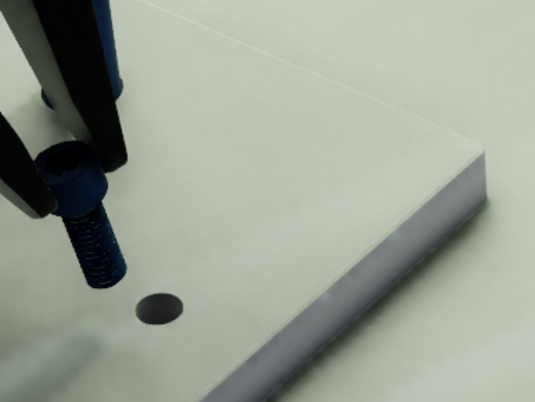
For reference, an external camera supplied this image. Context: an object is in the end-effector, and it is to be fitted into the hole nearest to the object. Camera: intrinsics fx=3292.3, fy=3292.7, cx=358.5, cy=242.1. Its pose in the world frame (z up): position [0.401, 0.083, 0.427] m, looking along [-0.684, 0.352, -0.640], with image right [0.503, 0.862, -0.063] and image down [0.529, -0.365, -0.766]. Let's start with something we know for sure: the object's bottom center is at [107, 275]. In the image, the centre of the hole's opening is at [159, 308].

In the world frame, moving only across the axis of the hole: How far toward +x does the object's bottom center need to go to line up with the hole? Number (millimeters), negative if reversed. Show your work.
Move to the right ≈ 8.7 mm, along [0.37, 0.93, 0.00]
Move away from the viewer ≈ -0.3 mm, along [-0.93, 0.37, 0.00]
x: 8.7 × 0.37 + -0.3 × -0.93 = 3.5 mm
So: 3.5
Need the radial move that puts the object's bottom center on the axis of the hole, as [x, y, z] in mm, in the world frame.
[3.5, 8.0, 0.0]
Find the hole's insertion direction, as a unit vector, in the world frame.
[0.00, 0.00, -1.00]
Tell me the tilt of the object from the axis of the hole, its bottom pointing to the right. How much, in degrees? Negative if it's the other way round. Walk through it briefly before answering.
Bottom at [107, 275]
20 mm back along its center line: [76, 196]
If it were straight, that would be at [95, 192]
The difference has a component of 19.1 px to the left
At about 5.46 px/mm, that's 19.1 / 5.46 = 3.5 mm
Its back end leans asin(3.5 / 20) = 10° that way, so its bottom points to the right
So: 10
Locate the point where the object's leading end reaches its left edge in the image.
[86, 281]
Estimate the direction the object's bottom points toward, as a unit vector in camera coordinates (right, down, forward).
[0.24, 0.74, 0.63]
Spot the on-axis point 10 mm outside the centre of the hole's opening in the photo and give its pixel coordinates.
[153, 268]
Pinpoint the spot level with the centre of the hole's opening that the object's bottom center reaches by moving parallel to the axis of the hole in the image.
[113, 314]
